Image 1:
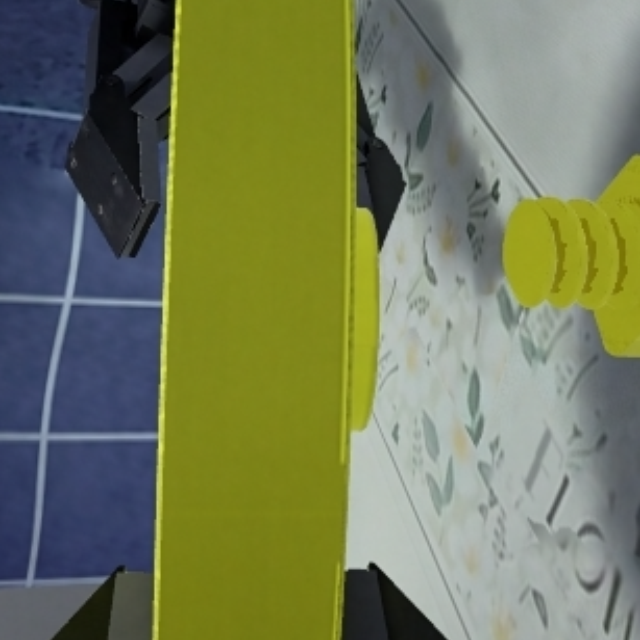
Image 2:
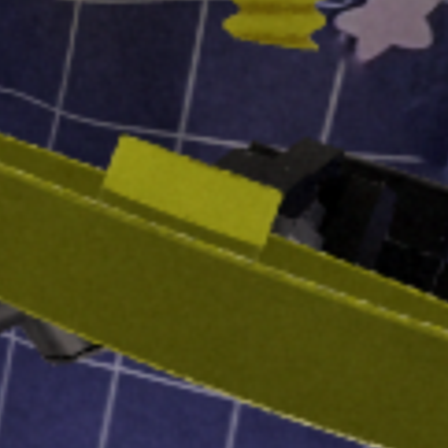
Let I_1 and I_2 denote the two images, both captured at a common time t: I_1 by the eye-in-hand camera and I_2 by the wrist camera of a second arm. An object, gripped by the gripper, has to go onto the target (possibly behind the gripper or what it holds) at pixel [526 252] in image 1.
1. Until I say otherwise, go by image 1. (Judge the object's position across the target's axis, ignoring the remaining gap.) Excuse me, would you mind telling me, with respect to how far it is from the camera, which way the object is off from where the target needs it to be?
Too far from the camera

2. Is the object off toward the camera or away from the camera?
away from the camera

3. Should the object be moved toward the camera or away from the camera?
toward the camera

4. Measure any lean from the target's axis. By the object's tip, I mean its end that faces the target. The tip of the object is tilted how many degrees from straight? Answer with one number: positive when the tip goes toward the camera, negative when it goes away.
+15°

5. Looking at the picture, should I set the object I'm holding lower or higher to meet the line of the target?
higher

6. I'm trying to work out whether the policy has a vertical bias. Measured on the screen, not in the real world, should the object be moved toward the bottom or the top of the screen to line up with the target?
Top

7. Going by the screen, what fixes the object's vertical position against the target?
Bring it higher
